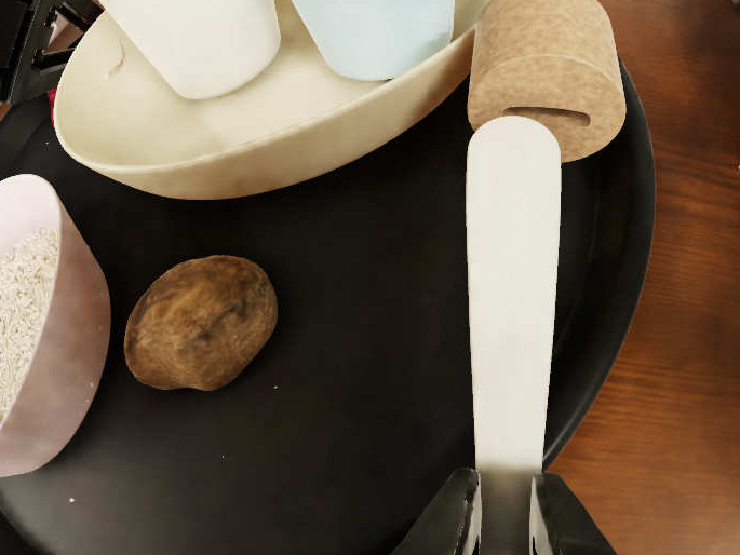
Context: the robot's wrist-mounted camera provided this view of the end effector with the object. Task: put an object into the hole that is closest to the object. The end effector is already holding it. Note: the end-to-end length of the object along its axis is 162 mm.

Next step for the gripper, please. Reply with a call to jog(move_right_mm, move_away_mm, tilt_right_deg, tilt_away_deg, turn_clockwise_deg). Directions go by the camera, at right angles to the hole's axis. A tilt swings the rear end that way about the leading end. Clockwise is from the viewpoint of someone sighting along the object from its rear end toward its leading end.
jog(8.2, 5.6, 0, -6, 0)
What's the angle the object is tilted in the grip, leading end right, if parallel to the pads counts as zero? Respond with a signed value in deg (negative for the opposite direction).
-1
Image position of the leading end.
(514, 117)
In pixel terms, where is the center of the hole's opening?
(546, 115)
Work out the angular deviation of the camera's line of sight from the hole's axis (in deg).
45 deg
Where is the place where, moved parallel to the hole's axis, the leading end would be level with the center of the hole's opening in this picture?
(515, 100)
